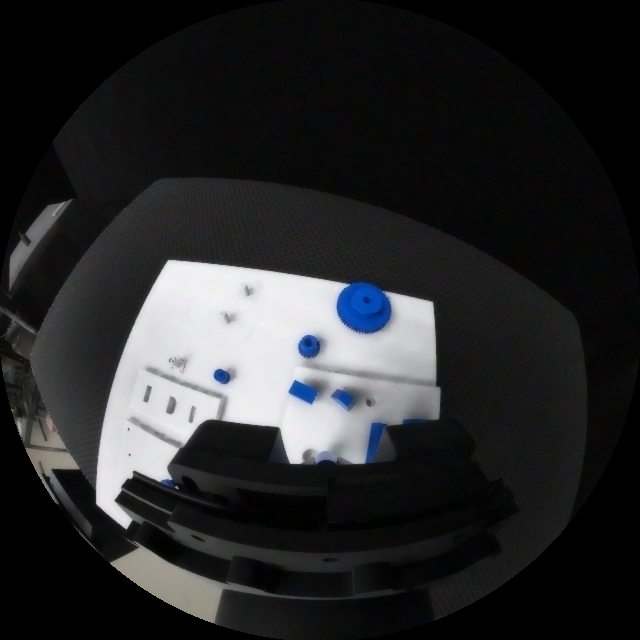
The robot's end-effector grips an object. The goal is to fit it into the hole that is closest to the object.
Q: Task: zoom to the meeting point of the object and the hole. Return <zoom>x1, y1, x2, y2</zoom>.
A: <zoom>260, 440, 360, 540</zoom>
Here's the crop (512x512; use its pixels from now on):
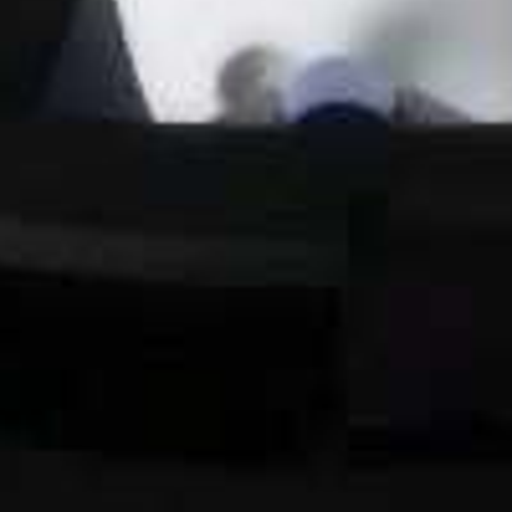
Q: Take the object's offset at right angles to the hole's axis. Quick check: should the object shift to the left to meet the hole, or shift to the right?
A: It should shift to the left.
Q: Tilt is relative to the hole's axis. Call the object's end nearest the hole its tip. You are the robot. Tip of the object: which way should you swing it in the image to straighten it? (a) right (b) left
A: b
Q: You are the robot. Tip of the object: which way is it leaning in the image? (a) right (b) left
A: a
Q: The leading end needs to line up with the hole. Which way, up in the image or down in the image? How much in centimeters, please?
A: 0.0 cm
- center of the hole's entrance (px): [265, 89]
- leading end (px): [336, 101]
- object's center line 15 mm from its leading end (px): [337, 116]
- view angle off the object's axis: 9 deg
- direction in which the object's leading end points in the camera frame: [0.01, 0.45, 0.89]
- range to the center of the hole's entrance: 20.6 cm
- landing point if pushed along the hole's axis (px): [331, 90]
